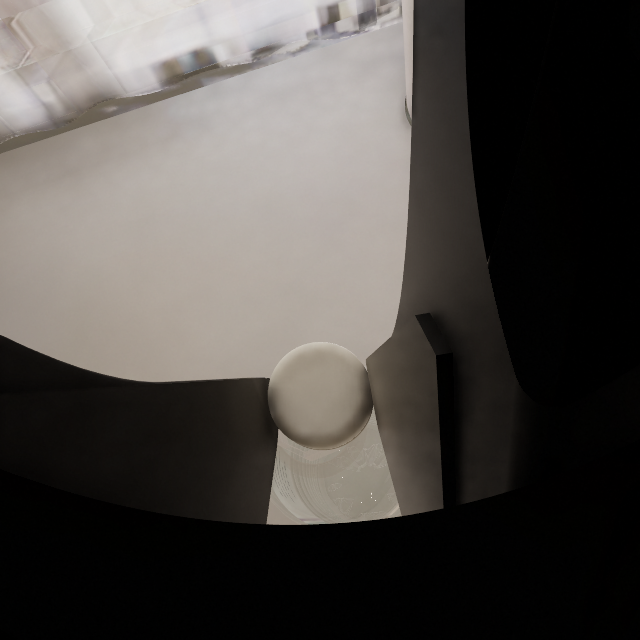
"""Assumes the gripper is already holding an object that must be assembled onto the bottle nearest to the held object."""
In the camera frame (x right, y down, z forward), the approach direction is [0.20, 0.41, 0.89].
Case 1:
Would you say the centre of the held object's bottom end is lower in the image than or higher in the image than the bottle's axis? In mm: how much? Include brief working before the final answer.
Leading end at x=323, y=398, bottle at x=307, y=415
Gap along the axis ≈ 3.1 mm
Pushed straight on, it lands at x=325, y=400
Its miss has a component of 13.9 px up in the image
Scale that way ≈ 3.43 px/mm
Offset = 13.9 / 3.43 = 4.1 mm
Final answer: 4.1 mm higher
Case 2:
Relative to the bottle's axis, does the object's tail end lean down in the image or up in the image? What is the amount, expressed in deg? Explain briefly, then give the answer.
Leading end at x=323, y=398
10 mm back along its center line: x=318, y=392
If it were straight, that would be at x=316, y=388
The difference has a component of 3.7 px down in the image
At about 3.72 px/mm, that's 3.7 / 3.72 = 1.0 mm
Its tail end leans asin(1.0 / 10) = 6° that way, so its leading end points up in the image
Final answer: 6 degrees down
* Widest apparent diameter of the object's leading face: 101 px
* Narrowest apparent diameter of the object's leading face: 98 px
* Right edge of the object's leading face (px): x=373, y=396
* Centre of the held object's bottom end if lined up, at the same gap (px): x=304, y=413
